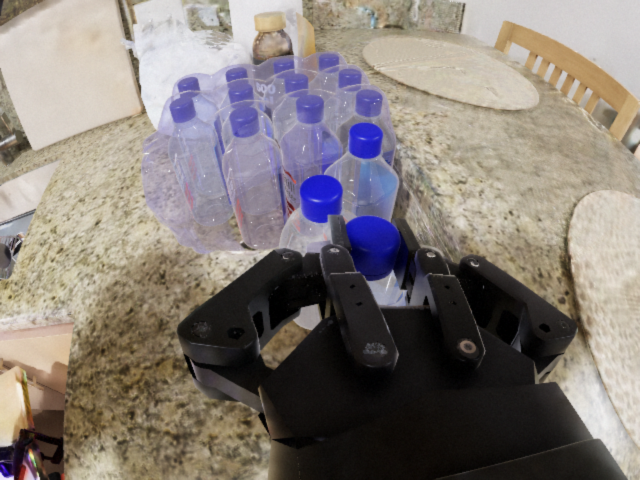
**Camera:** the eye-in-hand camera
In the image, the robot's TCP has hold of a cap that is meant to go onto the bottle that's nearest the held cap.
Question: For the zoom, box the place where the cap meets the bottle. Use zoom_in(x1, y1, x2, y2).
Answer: zoom_in(300, 190, 430, 320)
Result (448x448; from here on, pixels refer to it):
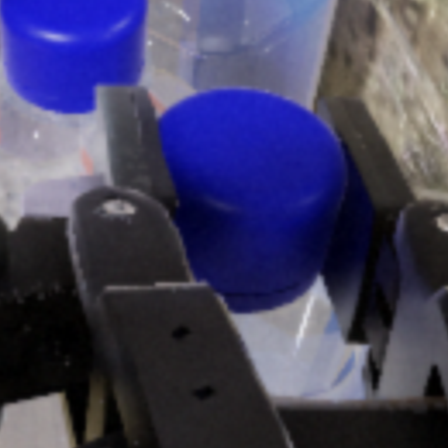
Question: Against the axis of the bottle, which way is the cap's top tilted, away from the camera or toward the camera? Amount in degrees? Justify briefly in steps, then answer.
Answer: If it were straight, the cap would be seen about 36° from end-on
It's seen about 46° from end-on
Its top leans 46 - 36 = 10° away from the camera, so its lower end points toward the camera
So: away, 10 deg
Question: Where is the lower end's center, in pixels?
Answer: (230, 242)
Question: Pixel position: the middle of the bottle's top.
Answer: (303, 282)
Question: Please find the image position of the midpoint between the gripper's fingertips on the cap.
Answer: (223, 150)
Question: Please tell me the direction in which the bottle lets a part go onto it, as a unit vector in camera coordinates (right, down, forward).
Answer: [0.01, 0.62, 0.78]
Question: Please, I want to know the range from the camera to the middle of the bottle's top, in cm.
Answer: 17.2 cm
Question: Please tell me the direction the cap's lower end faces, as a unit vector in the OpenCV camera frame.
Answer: [-0.05, 0.74, 0.67]
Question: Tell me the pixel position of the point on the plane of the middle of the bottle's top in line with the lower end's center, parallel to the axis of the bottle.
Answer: (225, 265)
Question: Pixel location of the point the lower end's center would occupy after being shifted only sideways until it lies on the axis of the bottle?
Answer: (310, 259)
